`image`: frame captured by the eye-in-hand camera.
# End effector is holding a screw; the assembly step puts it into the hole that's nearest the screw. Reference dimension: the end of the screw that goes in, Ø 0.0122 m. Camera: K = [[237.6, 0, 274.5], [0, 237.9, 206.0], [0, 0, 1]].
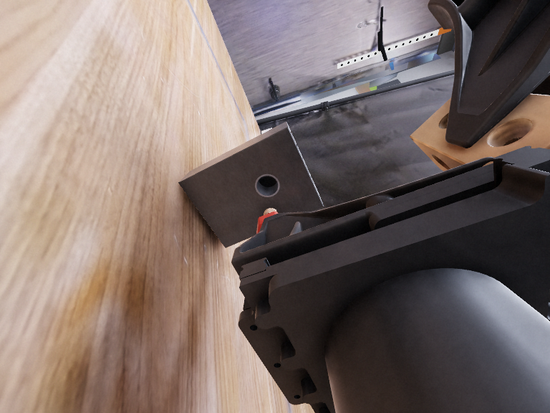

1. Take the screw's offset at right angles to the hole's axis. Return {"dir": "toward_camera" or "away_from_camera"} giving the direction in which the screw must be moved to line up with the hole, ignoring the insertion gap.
{"dir": "toward_camera"}

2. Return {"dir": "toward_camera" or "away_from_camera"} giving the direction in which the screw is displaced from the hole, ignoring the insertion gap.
{"dir": "away_from_camera"}

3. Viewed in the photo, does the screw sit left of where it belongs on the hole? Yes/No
No
